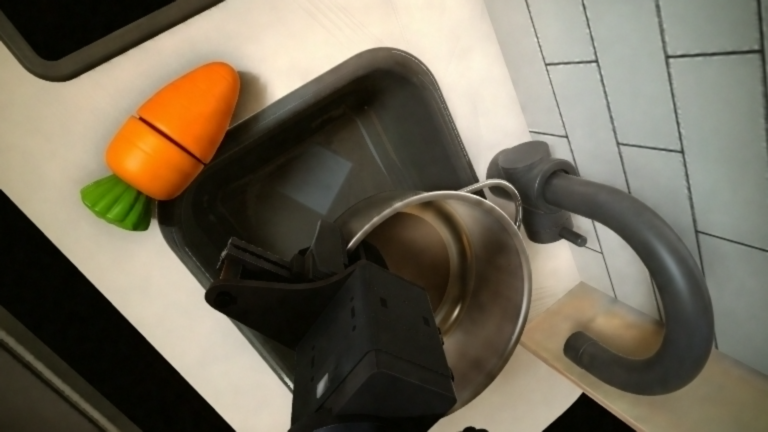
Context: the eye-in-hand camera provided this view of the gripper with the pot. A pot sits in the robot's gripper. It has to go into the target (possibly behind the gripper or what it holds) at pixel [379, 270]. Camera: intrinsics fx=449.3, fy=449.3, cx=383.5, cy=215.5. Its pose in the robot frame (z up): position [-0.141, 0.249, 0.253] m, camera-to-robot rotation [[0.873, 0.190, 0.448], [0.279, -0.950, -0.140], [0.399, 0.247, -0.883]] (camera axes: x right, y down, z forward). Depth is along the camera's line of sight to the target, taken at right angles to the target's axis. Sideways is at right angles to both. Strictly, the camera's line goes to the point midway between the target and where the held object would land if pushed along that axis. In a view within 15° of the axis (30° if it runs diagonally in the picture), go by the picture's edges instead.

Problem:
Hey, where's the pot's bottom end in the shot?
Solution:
[391, 279]
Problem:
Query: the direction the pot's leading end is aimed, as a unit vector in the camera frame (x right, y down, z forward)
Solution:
[-0.42, -0.20, 0.89]
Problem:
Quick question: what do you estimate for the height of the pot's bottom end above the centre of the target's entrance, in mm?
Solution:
20
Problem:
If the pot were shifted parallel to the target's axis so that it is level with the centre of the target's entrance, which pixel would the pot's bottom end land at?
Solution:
[377, 267]
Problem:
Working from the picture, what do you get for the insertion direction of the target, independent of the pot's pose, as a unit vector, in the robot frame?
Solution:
[0.00, 0.00, -1.00]
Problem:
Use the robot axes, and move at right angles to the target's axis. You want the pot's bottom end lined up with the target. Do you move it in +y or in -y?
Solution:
-y
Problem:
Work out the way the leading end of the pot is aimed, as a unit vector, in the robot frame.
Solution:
[-0.01, -0.05, -1.00]
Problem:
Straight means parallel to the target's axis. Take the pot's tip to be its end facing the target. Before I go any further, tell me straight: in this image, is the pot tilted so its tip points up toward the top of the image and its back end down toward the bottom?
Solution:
No
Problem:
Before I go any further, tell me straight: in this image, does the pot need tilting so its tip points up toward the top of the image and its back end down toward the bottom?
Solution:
Yes
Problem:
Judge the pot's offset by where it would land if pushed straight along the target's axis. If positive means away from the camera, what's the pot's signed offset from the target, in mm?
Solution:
-3 mm
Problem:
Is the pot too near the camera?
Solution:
Yes
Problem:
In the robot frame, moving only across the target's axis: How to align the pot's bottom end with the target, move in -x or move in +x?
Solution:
+x
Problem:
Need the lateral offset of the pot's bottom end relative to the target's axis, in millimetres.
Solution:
3
